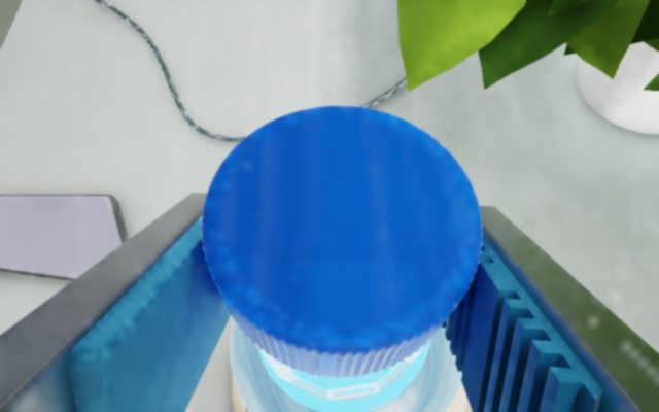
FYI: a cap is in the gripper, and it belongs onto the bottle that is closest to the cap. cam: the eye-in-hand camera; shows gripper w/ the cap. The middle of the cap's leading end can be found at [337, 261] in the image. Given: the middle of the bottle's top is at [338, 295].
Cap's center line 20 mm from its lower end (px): [342, 206]
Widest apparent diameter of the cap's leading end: 222 px
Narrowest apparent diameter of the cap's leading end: 206 px
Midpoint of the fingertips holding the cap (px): [338, 255]
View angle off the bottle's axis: 13°
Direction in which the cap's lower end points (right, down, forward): [-0.02, 0.51, 0.86]

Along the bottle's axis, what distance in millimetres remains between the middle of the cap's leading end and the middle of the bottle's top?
Can't tell exactly from nearly end-on: probably 0 to 10 mm. A look from the side would help.
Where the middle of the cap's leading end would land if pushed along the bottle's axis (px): [339, 270]
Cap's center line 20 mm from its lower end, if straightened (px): [331, 218]

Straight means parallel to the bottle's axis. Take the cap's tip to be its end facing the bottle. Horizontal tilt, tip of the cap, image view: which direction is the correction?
Right

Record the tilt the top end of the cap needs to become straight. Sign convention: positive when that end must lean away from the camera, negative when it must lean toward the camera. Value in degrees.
-5°

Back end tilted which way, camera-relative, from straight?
Away from the camera.

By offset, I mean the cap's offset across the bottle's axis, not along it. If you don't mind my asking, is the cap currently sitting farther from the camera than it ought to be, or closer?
farther

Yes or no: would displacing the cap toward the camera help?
Yes
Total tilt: 7°
